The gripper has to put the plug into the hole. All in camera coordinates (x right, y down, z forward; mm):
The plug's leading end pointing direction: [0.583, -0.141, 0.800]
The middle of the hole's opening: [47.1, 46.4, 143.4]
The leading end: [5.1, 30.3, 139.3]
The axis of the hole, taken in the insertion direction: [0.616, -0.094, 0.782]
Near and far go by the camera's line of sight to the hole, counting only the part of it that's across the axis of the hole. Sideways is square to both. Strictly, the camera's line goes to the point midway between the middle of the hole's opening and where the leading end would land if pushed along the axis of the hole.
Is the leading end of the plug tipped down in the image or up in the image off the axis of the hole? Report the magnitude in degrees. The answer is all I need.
3 deg up
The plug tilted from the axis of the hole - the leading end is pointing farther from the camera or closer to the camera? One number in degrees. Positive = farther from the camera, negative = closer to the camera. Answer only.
0
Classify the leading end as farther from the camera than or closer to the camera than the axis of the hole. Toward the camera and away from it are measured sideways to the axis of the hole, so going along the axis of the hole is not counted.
farther
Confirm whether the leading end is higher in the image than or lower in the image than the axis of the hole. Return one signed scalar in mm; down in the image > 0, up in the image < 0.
-33.3
